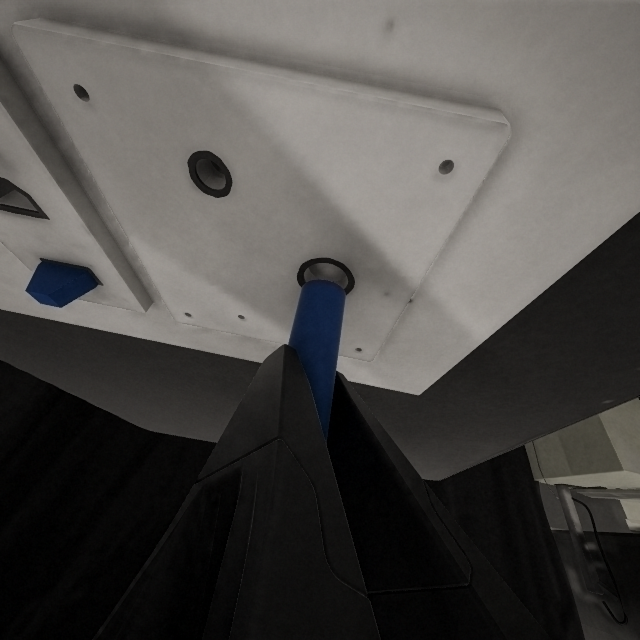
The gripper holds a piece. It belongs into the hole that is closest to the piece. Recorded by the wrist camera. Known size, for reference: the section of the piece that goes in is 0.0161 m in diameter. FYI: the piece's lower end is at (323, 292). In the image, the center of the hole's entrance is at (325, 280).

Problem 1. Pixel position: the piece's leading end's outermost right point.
(345, 297)
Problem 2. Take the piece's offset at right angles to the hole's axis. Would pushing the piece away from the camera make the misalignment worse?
No
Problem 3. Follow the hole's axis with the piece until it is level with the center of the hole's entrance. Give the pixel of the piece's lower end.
(327, 276)
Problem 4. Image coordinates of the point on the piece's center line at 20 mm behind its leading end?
(314, 343)
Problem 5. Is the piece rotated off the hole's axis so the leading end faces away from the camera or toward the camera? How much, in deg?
Toward, 6°
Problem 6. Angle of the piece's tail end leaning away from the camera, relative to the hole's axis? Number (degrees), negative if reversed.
6
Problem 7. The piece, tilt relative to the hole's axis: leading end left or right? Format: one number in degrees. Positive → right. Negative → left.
-1
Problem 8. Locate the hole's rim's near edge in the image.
(329, 263)
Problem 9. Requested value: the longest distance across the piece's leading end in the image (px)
45 px
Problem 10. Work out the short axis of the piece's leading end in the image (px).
27 px
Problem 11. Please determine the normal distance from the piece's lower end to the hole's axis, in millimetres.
2 mm
